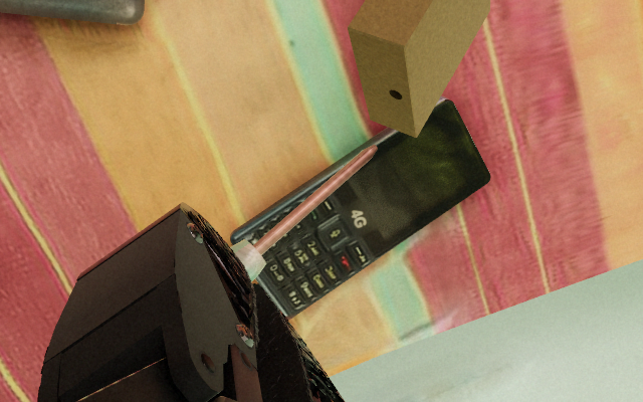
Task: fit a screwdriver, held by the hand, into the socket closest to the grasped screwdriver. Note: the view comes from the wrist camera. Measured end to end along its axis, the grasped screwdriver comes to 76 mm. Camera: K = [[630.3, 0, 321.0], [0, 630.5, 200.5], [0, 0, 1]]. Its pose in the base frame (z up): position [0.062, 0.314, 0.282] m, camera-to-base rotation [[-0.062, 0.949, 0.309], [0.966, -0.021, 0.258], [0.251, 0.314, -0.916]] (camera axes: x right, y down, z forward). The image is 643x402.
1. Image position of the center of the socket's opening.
(395, 94)
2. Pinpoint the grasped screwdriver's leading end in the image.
(375, 146)
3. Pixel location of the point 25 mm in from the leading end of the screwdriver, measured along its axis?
(319, 195)
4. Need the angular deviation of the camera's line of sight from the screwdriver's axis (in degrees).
66.9
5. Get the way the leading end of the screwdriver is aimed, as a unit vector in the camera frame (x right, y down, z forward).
[0.72, -0.63, 0.28]
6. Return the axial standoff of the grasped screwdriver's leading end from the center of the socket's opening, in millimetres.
20.5
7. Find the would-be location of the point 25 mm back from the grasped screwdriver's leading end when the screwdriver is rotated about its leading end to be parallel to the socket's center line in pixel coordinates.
(337, 210)
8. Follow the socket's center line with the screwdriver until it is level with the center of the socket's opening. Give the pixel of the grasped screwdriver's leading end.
(404, 97)
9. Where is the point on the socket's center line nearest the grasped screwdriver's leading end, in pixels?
(366, 143)
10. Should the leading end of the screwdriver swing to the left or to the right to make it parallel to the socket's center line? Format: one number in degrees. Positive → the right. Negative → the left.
-16.6
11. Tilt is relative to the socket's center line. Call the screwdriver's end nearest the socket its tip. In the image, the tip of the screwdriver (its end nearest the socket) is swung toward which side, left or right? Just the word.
right
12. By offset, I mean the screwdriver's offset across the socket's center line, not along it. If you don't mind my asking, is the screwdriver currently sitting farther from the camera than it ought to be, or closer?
closer
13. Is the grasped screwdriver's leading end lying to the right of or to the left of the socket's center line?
Right
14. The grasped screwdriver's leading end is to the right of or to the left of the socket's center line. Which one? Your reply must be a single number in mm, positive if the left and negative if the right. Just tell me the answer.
-3.1
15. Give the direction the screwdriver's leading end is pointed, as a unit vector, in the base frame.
[-0.56, 0.78, -0.27]
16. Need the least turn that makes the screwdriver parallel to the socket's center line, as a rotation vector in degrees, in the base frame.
[-8, -1, 14]
